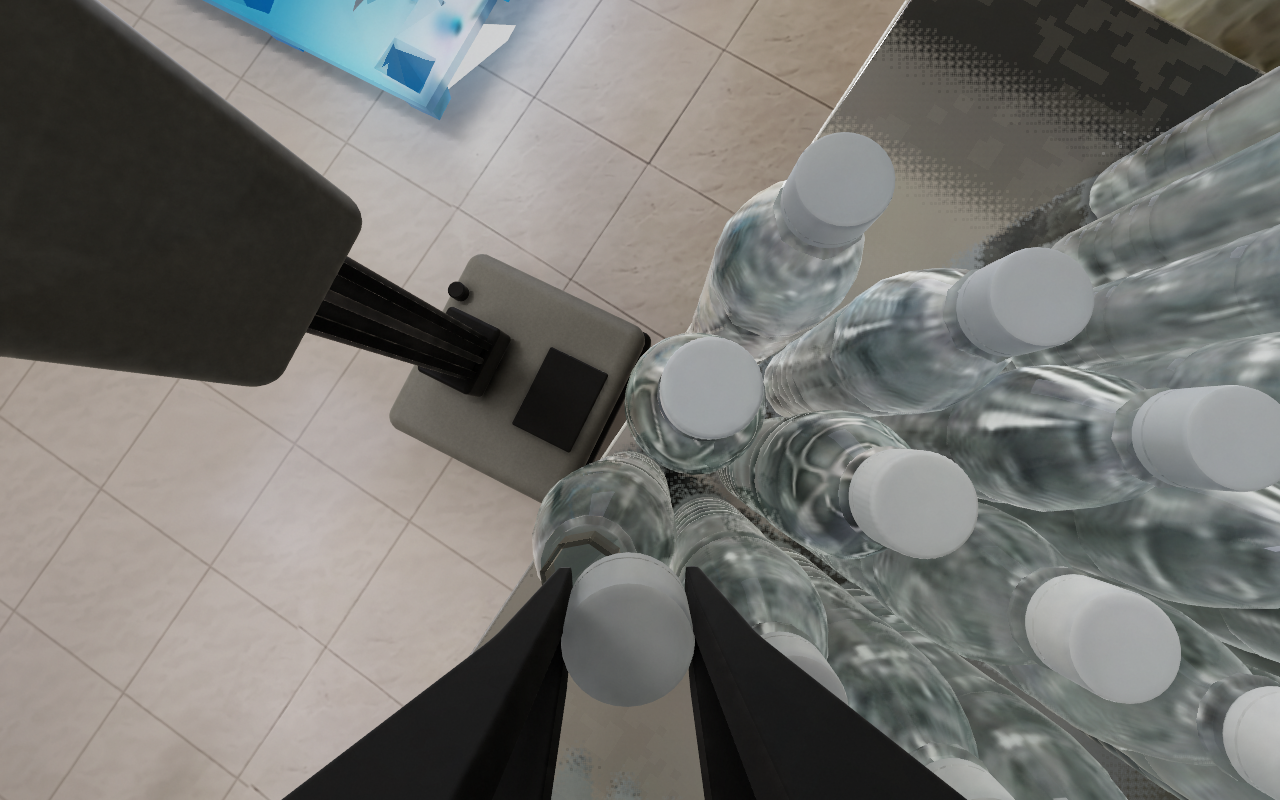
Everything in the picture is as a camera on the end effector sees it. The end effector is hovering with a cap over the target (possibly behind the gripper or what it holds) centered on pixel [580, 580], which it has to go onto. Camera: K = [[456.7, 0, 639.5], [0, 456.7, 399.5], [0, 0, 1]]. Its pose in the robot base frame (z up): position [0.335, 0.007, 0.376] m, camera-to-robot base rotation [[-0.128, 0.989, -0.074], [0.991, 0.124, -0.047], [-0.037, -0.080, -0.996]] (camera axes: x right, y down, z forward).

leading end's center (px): (628, 608)
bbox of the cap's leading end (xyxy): [568, 551, 687, 664]
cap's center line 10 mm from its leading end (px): (628, 634)
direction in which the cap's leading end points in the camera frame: [-0.03, -0.10, 0.99]
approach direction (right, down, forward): [0.04, 0.08, 1.00]
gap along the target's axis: 15.4 mm
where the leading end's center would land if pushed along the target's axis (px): (631, 587)
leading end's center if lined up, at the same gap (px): (570, 601)
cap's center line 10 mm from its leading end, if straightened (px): (625, 626)
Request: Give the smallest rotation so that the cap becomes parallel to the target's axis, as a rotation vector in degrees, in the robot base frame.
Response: [5, -10, 0]
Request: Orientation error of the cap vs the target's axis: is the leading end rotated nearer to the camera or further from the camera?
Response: nearer
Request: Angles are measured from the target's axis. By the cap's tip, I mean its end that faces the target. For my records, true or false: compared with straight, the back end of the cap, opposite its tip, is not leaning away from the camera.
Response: False
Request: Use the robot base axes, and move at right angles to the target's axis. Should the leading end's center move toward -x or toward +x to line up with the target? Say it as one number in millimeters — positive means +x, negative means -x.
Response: 0.2
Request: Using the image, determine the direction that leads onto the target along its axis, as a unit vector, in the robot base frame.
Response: [0.00, 0.00, -1.00]
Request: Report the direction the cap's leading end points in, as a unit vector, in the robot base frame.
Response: [-0.17, -0.09, -0.98]
